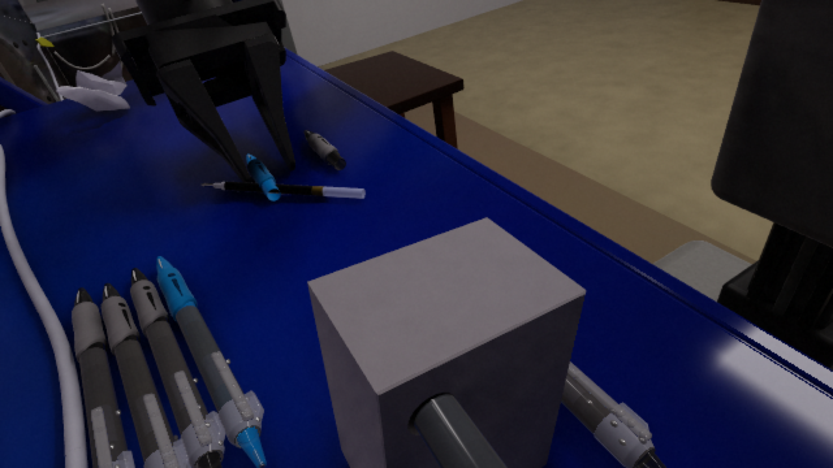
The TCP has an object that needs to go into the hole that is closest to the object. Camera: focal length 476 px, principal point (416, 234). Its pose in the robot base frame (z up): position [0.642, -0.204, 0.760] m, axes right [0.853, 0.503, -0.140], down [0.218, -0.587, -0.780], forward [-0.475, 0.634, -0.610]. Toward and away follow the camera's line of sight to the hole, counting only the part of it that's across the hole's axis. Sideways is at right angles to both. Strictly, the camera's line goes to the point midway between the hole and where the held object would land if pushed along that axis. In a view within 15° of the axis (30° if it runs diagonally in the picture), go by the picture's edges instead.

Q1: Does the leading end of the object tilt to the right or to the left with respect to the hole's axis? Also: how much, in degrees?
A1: 1° right
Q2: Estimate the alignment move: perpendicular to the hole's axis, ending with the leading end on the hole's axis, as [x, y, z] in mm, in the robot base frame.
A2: [0.0, -0.1, -2.5]
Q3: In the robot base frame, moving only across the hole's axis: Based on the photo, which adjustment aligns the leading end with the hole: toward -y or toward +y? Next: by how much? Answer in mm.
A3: 0.1 mm -y
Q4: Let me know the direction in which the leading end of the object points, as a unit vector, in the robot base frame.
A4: [-0.87, 0.49, 0.02]
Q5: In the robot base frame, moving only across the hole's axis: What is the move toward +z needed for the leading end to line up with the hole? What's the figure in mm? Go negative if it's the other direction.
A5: -2.5
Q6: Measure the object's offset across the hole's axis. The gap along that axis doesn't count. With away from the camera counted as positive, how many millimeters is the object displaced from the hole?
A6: -2.4 mm
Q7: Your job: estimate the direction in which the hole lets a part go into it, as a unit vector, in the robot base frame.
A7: [-0.88, 0.48, 0.00]
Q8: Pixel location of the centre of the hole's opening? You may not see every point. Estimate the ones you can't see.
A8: (432, 413)
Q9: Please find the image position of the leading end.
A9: (435, 412)
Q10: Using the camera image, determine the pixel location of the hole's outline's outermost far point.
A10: (440, 425)
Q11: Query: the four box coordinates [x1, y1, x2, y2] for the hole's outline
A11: [407, 392, 455, 435]
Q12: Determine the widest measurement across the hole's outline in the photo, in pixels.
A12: 57
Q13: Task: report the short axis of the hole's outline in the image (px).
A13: 29
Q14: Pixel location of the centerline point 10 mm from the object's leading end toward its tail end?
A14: (463, 453)
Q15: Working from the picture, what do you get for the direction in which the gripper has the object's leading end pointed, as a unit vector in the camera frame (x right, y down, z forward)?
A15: [-0.50, -0.49, 0.71]
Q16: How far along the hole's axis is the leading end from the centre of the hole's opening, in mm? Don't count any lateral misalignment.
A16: 1.6 mm
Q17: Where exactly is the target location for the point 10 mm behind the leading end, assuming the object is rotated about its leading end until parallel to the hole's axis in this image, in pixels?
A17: (463, 452)
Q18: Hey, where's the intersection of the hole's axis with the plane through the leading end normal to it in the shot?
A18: (436, 419)
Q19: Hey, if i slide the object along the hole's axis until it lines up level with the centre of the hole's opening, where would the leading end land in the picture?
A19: (431, 406)
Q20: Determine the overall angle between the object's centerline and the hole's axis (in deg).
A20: 1
